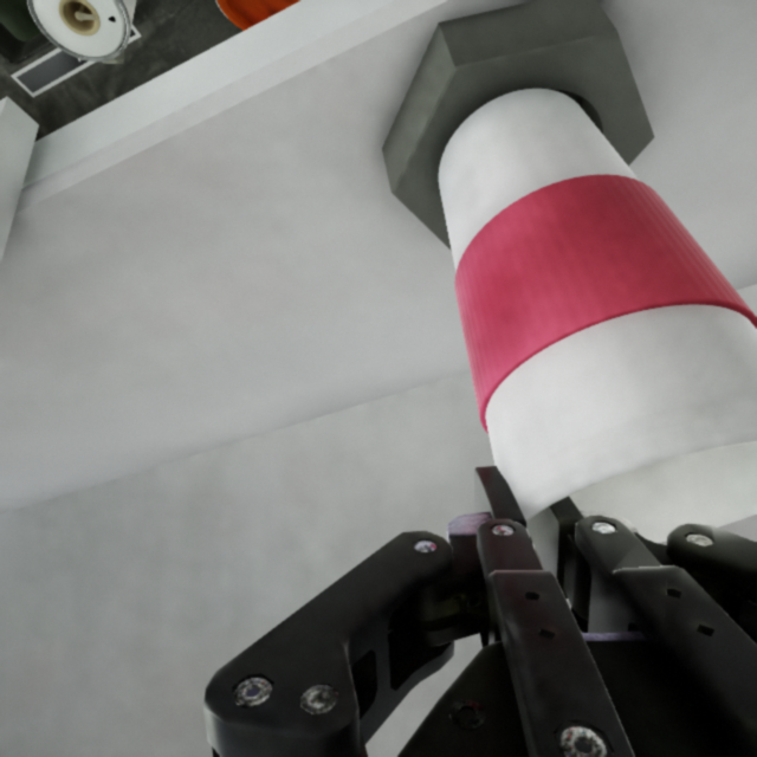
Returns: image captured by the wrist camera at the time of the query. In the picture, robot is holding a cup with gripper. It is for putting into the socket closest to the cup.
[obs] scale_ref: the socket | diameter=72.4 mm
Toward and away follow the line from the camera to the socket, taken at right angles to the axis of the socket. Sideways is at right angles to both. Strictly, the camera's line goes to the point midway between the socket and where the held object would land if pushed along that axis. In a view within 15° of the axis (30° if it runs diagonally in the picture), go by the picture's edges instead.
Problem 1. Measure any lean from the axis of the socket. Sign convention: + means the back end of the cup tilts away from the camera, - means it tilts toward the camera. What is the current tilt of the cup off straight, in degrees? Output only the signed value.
-3
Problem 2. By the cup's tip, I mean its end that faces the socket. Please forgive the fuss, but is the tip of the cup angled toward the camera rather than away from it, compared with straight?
No
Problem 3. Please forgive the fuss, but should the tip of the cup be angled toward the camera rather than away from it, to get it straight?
Yes
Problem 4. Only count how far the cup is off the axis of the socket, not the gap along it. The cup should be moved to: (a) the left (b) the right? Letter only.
b
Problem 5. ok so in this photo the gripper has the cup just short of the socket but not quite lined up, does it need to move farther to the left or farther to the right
farther to the right
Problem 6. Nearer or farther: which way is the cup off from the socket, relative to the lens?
Nearer
